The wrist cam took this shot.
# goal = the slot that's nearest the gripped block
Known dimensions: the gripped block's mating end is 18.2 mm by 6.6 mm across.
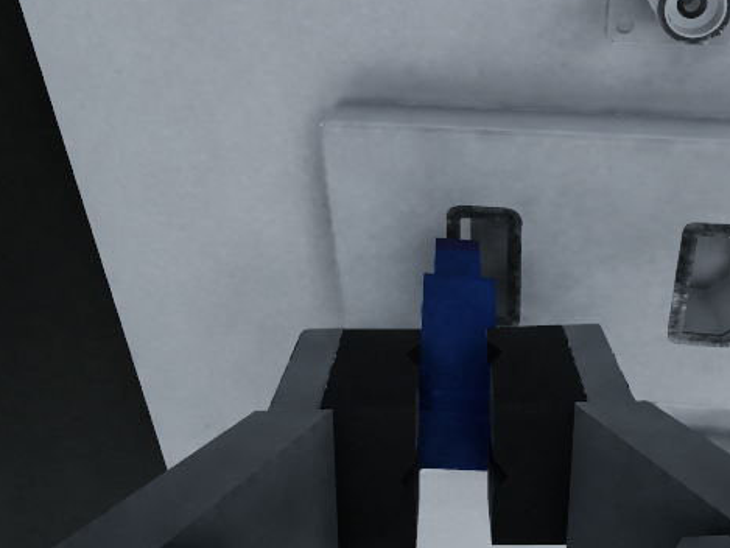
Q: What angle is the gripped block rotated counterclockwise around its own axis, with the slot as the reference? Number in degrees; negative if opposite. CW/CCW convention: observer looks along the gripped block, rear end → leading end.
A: -8

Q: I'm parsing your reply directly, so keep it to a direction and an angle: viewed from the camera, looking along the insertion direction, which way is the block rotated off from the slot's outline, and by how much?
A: clockwise 8°

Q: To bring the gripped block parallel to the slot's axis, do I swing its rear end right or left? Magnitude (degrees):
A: left, 10°

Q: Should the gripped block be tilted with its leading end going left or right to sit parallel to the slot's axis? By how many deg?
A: right, 10°

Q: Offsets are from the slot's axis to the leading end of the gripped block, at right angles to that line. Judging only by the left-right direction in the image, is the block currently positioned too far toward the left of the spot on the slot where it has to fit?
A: Yes

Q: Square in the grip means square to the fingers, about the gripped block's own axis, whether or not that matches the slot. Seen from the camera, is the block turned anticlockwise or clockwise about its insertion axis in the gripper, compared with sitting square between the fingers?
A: Clockwise

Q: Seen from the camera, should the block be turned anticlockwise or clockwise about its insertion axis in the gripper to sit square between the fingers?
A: Anticlockwise

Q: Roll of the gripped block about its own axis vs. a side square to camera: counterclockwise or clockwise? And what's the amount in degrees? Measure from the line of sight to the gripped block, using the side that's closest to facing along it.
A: clockwise, 6°

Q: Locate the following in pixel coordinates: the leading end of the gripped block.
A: (451, 286)

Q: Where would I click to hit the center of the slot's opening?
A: (483, 270)

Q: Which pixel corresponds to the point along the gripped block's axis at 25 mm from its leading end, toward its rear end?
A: (452, 428)

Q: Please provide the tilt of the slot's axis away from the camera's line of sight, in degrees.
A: 38°

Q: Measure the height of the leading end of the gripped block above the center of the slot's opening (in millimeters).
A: 4.8 mm

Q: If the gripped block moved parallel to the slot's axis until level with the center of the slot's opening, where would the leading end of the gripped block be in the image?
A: (456, 267)
